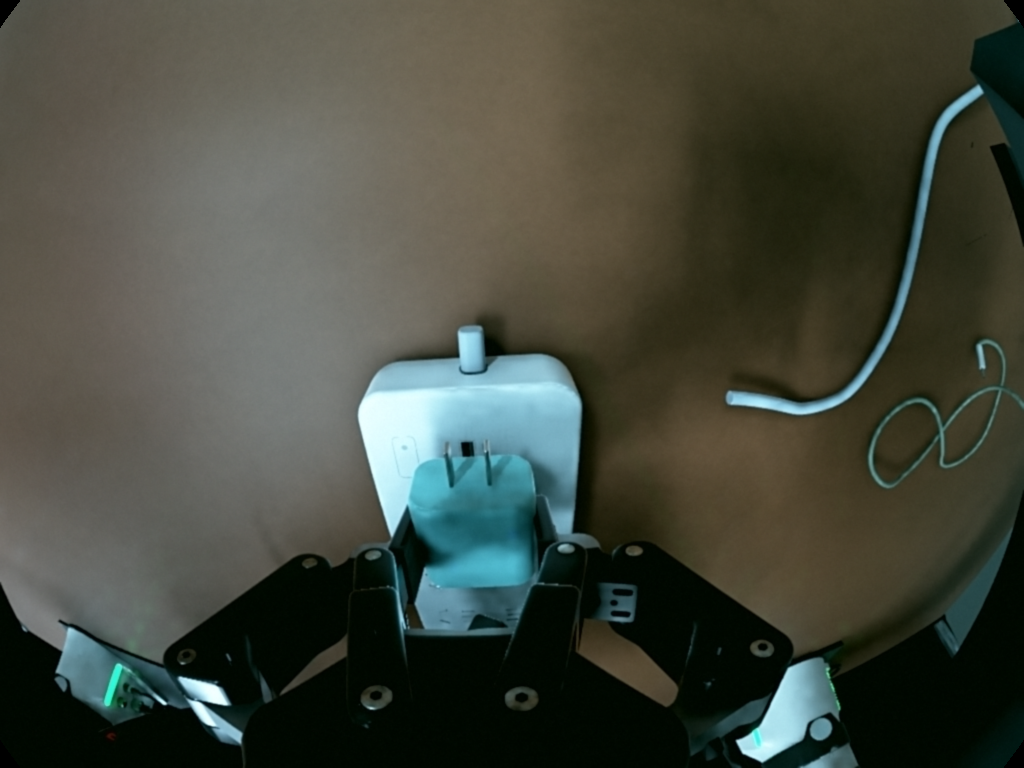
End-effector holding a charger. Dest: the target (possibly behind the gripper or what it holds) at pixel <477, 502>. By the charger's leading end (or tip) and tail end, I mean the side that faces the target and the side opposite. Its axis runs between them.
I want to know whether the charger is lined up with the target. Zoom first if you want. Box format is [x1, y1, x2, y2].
[170, 190, 690, 710]
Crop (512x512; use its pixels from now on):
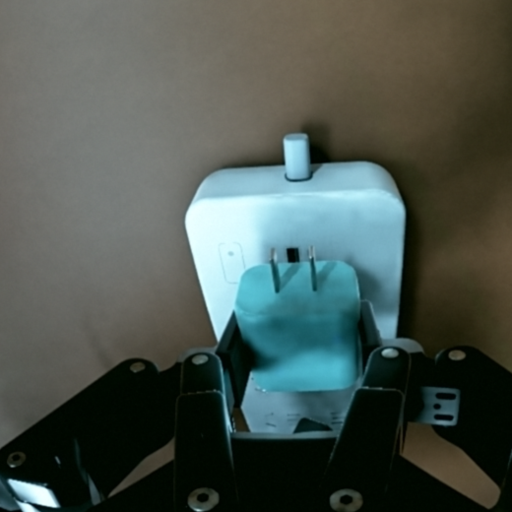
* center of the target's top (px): [302, 307]
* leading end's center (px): [302, 302]
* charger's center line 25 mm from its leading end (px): [301, 349]
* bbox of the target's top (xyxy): [179, 191, 407, 382]
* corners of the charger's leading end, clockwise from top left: [251, 262], [344, 257], [346, 335], [266, 339]
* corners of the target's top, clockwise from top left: [179, 203], [407, 191], [393, 375], [230, 382]
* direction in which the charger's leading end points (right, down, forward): [-0.05, -0.47, 0.88]
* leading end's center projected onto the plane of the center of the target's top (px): [302, 283]
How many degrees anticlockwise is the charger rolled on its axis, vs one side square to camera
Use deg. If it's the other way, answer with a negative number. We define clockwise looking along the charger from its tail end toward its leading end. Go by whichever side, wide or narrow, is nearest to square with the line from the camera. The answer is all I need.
6
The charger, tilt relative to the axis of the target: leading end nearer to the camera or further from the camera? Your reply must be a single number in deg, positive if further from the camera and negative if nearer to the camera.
0
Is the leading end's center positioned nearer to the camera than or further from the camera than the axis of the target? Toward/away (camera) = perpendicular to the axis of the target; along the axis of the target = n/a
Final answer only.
nearer
